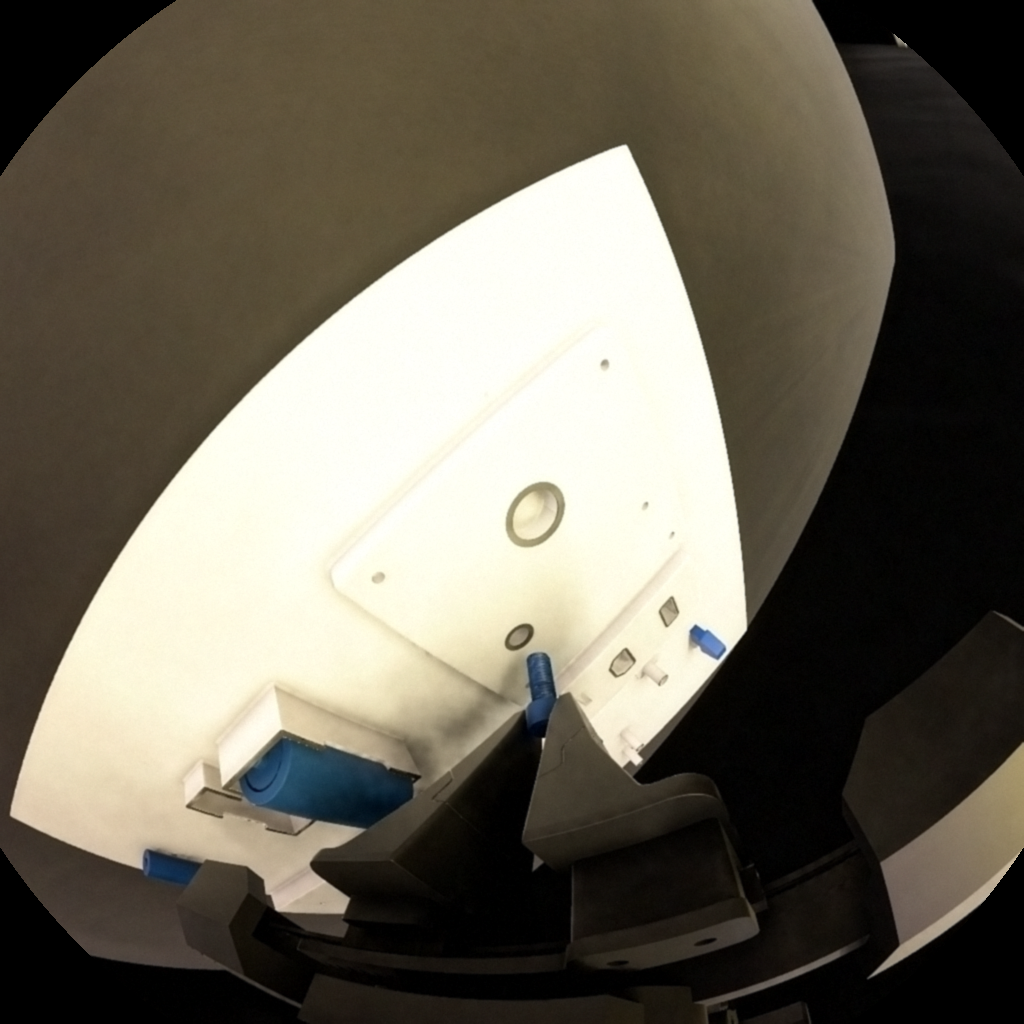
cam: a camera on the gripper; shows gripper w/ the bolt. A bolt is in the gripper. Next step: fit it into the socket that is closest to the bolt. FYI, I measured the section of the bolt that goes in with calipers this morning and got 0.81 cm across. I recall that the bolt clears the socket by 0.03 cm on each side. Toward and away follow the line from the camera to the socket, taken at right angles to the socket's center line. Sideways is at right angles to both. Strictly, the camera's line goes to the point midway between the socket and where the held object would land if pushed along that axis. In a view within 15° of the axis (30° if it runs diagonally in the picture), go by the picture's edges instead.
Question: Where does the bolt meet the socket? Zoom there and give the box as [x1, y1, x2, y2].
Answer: [470, 590, 620, 740]
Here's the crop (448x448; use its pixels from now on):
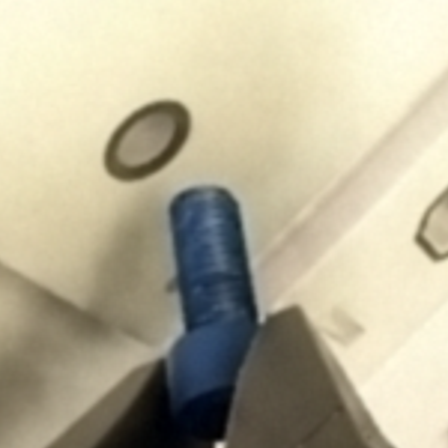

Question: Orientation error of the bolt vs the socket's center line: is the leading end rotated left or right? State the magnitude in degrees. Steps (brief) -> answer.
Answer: Leading end at (203, 206)
20 mm back along its center line: (225, 348)
If it were straight, that would be at (307, 318)
The difference has a component of 80.2 px left
At about 9.37 px/mm, that's 80.2 / 9.37 = 8.6 mm
Its tail end leans asin(8.6 / 20) = 25° that way, so its leading end points right
Answer: Right, 25°

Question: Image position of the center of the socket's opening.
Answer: (148, 141)

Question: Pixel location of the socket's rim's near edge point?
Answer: (133, 125)

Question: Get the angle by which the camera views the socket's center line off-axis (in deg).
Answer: 53°

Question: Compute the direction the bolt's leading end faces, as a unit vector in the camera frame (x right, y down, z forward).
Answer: [-0.07, -0.51, 0.86]

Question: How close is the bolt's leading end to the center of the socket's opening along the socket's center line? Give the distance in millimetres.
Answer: 13.2 mm

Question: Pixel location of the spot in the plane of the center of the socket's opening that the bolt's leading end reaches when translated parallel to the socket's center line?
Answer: (143, 140)

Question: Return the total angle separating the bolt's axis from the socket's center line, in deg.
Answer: 27°
